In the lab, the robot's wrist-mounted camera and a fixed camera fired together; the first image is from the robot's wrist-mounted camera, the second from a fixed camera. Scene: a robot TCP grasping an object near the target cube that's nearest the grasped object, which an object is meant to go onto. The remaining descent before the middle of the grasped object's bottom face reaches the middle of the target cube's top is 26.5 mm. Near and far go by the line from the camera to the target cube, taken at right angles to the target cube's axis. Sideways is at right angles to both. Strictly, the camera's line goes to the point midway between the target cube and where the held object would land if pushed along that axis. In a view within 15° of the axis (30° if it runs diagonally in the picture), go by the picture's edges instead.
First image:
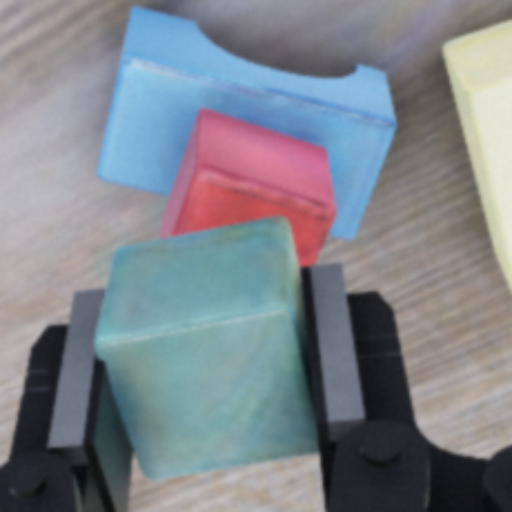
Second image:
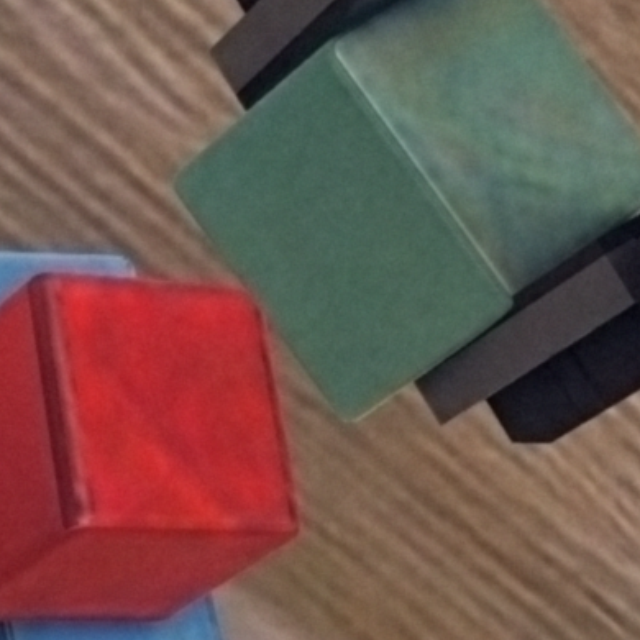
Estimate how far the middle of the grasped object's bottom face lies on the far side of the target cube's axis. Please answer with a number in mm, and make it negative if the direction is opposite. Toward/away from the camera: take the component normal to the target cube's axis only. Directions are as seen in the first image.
-6.1

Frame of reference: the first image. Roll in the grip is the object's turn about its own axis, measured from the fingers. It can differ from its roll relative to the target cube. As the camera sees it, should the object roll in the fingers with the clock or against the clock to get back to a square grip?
with the clock

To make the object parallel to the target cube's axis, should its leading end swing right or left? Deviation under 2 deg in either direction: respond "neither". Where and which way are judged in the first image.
neither

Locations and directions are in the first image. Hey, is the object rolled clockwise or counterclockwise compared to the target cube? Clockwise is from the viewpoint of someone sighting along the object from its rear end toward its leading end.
counterclockwise

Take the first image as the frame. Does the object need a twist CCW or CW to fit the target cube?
It needs a 33° twist CW.

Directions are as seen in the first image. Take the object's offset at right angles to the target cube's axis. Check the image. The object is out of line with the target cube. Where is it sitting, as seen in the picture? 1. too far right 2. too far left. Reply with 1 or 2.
2

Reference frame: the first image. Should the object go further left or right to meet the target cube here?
right
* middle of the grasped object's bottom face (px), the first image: [218, 300]
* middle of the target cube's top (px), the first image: [243, 252]
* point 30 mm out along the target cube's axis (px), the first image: [246, 340]
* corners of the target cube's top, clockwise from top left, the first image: [196, 168], [340, 214], [286, 328], [151, 288]
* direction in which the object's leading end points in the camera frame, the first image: [0.03, -0.60, 0.80]
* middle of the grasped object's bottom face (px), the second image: [338, 245]
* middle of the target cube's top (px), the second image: [178, 400]
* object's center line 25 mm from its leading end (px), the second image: [483, 136]
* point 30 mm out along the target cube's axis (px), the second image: [336, 288]
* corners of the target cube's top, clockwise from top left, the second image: [43, 261], [265, 284], [310, 535], [84, 524]
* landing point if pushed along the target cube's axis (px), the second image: [200, 345]
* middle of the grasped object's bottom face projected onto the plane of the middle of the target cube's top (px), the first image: [218, 225]
